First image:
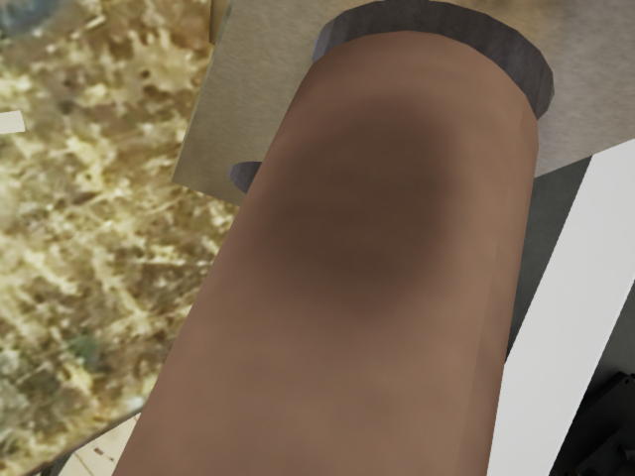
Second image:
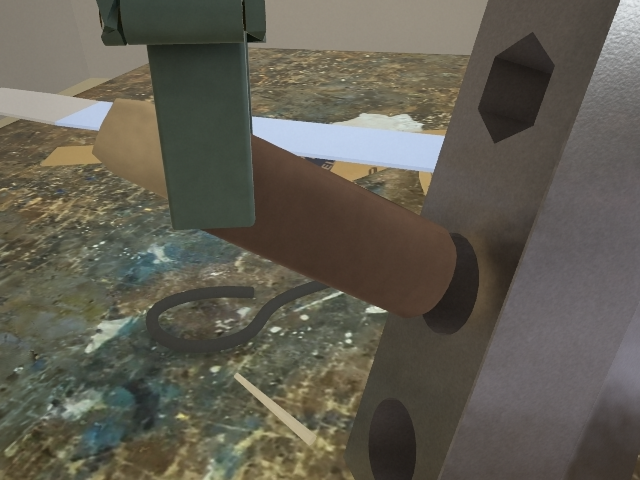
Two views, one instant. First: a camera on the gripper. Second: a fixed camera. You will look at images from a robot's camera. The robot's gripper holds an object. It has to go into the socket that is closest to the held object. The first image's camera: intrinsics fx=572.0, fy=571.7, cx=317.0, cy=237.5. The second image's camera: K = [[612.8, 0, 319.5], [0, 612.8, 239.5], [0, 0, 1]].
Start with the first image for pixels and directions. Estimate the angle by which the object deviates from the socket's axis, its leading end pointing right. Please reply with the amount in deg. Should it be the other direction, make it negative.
2
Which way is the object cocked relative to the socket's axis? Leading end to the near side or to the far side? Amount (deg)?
Far side, 15 deg
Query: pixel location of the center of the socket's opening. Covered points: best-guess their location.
(426, 84)
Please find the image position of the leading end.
(416, 117)
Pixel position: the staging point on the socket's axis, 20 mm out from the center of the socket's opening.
(396, 201)
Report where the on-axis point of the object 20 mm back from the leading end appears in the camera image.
(382, 224)
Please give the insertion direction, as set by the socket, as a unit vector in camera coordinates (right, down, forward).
[0.27, -0.93, 0.27]
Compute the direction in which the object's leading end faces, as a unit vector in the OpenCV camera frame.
[0.31, -0.81, 0.51]
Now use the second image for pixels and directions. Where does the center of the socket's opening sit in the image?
(446, 283)
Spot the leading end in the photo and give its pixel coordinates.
(429, 275)
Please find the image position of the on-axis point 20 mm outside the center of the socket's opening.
(397, 277)
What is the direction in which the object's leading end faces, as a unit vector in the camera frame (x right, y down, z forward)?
[0.87, 0.39, 0.30]
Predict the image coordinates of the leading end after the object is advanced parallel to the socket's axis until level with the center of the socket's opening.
(446, 278)
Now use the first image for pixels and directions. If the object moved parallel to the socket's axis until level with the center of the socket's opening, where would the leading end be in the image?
(426, 76)
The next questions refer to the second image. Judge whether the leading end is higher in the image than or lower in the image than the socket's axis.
Higher
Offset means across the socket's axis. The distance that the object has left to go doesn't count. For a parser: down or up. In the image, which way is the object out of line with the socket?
up
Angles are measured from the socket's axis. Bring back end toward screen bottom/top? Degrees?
Toward screen bottom, 15°
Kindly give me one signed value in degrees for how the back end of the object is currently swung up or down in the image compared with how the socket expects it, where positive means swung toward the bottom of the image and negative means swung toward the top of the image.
-15°
